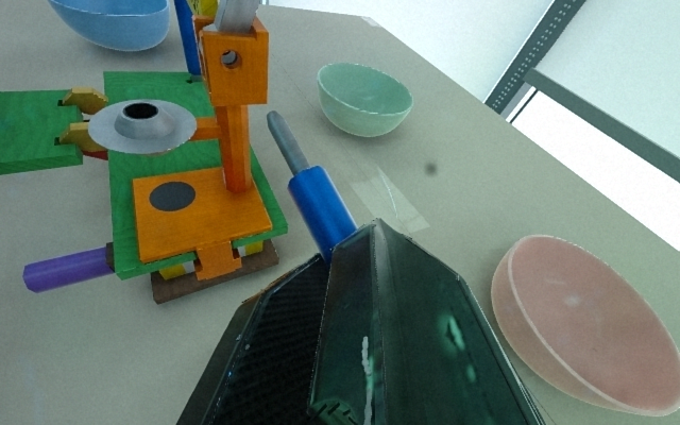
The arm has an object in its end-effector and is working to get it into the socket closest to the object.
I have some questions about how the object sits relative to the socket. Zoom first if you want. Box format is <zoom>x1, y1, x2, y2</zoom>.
<zoom>170, 10, 380, 220</zoom>
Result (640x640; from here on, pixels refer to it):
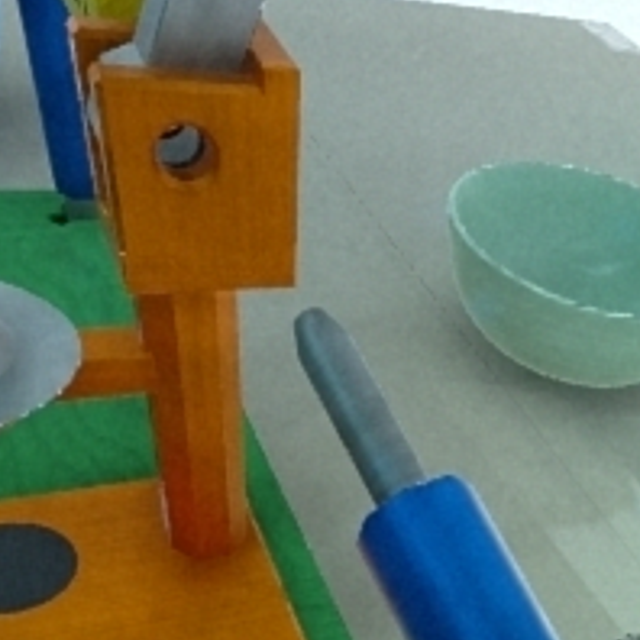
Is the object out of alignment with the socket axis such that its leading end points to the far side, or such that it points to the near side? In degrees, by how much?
near side, 16 degrees
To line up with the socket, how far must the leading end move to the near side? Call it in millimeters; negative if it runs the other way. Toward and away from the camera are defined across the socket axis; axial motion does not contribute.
+2.0
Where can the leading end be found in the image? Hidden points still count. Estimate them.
(309, 318)
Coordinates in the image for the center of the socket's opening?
(185, 156)
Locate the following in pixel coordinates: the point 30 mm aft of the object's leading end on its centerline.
(439, 560)
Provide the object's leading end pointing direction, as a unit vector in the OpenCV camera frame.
[-0.47, -0.86, 0.20]
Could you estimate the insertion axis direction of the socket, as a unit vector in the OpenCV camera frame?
[-0.45, -0.76, 0.47]
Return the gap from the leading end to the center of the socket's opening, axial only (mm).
33.7 mm
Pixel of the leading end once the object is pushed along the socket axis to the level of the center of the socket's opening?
(219, 159)
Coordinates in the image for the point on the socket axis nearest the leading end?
(270, 319)
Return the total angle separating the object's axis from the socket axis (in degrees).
16 degrees
